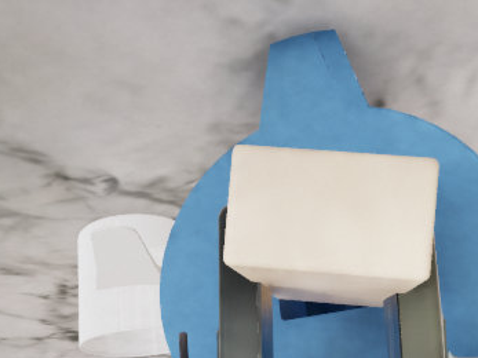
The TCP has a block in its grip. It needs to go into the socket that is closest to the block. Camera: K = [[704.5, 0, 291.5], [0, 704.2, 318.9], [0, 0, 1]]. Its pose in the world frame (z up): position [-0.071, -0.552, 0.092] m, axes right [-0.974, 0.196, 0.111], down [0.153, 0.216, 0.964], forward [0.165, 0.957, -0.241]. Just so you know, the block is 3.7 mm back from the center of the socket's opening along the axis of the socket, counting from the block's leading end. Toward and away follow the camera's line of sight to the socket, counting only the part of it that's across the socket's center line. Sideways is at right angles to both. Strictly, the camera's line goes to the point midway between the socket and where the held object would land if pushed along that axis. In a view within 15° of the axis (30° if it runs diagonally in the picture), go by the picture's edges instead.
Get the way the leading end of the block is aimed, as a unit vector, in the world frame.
[0.11, 0.97, -0.21]
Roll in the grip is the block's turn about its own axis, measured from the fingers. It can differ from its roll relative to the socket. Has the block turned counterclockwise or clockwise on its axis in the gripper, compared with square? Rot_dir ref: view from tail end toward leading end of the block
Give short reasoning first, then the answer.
Across its leading end, its midline runs from (277, 266) to (387, 275)
Square in the fingers, that would run from (277, 273) to (387, 268)
So it's rolled about 7° clockwise
Final answer: clockwise
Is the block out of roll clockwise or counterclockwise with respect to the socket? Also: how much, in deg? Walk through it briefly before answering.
Across its leading end, its midline runs from (277, 266) to (387, 275)
Matched to the socket, that would run from (278, 279) to (387, 262)
So it's rolled about 13° clockwise
Final answer: 13 degrees clockwise
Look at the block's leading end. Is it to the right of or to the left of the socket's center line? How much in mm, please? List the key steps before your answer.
Leading end at (332, 270), socket at (334, 275)
Gap along the axis ≈ 3.7 mm
Pushed straight in, it lands at (334, 275)
Its miss has a component of 0.3 px left
Scale that way ≈ 4.35 px/mm
Offset = 0.3 / 4.35 = 0.1 mm
Final answer: 0.1 mm left
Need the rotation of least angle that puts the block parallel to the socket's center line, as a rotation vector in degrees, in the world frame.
[12, 0, 7]
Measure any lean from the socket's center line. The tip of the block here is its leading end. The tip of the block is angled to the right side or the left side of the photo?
It is angled to the left side.
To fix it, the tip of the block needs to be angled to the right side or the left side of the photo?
It needs to be angled to the right side.
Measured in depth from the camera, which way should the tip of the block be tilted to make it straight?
Toward the camera
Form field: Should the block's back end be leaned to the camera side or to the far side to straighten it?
The back end should be leaned 14° to the far side.
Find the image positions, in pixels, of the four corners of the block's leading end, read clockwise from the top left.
(280, 234), (390, 242), (384, 307), (274, 298)
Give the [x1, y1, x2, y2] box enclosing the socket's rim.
[272, 228, 400, 321]
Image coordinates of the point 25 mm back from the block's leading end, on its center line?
(331, 258)
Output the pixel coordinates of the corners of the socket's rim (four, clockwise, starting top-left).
(272, 250), (388, 228), (400, 301), (281, 321)
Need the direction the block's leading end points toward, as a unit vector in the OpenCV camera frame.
[0.06, 0.03, 1.00]
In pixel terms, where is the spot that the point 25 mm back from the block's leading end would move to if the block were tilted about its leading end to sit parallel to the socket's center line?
(313, 234)
